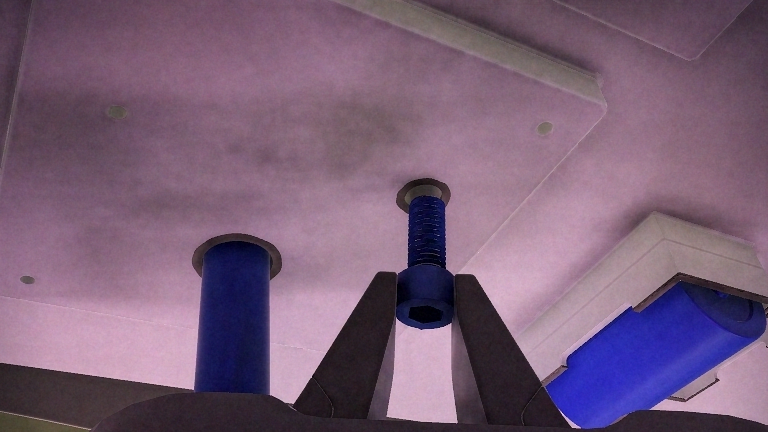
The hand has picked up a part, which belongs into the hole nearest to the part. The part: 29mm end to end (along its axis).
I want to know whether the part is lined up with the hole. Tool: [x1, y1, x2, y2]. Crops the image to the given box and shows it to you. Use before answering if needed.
[340, 140, 550, 350]
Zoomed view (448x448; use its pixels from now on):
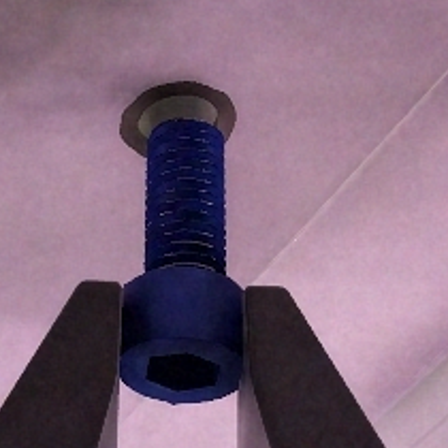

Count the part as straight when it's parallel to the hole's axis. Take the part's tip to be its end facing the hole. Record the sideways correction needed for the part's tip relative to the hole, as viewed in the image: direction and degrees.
Left, 10°

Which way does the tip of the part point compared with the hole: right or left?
Right
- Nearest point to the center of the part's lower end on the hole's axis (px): (183, 149)
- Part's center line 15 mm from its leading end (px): (182, 255)
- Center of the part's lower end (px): (185, 138)

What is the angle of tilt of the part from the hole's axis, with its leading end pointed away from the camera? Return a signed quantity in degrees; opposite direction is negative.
-2

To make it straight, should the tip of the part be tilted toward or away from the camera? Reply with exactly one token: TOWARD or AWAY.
AWAY

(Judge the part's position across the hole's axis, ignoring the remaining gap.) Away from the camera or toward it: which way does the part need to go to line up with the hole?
away

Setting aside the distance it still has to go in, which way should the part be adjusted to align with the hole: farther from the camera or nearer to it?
Farther
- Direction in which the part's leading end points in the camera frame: [0.06, -0.79, 0.61]
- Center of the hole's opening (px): (178, 123)
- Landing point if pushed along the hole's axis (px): (180, 111)
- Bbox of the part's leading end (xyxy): [146, 113, 224, 162]
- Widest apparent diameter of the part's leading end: 78 px
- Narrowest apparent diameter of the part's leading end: 48 px
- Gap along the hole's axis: 3.9 mm
